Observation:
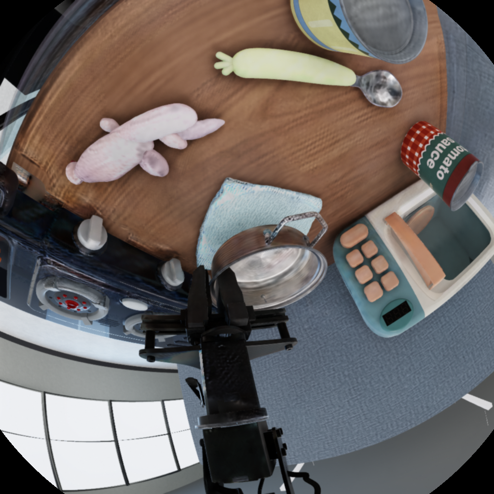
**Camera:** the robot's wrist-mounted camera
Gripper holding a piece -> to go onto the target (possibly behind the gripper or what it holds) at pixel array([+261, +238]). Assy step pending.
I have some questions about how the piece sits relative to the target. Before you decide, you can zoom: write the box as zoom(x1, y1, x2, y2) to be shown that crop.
zoom(140, 70, 390, 320)
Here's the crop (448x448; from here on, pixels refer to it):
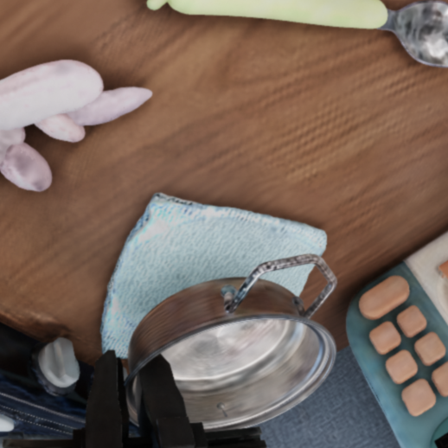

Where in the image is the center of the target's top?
(218, 301)

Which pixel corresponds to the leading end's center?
(216, 336)

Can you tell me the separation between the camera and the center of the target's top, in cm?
22.4 cm

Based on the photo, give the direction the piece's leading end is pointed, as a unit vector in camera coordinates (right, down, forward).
[-0.19, -0.75, 0.63]

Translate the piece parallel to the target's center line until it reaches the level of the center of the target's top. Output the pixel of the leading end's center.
(199, 289)

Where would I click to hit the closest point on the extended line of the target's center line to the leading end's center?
(236, 346)

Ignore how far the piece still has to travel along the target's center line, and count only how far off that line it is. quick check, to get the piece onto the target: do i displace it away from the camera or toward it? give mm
away from the camera, 16.6 mm

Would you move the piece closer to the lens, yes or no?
No

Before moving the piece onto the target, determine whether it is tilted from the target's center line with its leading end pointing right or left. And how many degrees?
3° right

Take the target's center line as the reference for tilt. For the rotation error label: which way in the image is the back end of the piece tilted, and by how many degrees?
Left, 3°

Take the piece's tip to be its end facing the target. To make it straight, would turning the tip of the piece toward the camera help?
Yes

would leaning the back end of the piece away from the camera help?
yes

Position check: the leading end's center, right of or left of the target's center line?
left

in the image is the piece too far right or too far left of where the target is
too far left
